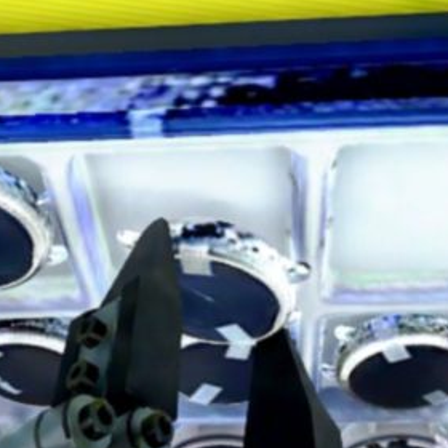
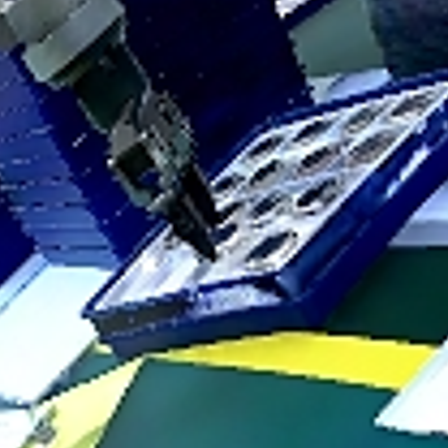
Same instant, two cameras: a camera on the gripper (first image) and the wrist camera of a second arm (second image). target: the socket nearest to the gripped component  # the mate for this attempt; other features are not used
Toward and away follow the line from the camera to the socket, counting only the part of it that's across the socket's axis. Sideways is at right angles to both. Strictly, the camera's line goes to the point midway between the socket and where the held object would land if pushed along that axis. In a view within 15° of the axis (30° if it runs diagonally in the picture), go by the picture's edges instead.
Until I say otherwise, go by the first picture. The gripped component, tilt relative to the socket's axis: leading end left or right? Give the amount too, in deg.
8° right
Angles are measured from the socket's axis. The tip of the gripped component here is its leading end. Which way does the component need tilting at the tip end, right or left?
Left
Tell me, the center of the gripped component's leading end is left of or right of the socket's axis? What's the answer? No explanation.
right
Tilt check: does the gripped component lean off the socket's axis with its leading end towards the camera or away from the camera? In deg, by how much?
4° towards
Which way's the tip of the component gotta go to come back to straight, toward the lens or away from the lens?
Away
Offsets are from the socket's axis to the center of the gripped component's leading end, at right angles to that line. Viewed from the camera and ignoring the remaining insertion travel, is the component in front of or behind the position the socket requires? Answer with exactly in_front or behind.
behind
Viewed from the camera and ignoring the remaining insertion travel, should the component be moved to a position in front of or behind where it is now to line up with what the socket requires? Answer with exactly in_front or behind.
in_front
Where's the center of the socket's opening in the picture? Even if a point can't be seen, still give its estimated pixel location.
(191, 234)
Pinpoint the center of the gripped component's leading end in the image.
(214, 264)
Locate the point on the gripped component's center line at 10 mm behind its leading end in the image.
(207, 295)
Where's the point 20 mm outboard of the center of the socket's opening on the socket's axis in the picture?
(185, 295)
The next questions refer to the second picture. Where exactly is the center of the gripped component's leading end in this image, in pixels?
(222, 249)
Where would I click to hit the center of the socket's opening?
(221, 259)
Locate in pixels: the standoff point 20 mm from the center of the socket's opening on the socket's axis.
(209, 237)
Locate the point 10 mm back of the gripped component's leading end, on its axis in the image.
(218, 238)
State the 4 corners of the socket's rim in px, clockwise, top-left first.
(222, 240), (266, 230), (221, 280), (177, 289)
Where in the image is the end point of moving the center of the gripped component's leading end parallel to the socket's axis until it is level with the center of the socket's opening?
(224, 252)
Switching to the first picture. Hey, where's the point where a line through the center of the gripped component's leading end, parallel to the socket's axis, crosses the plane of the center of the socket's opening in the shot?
(215, 256)
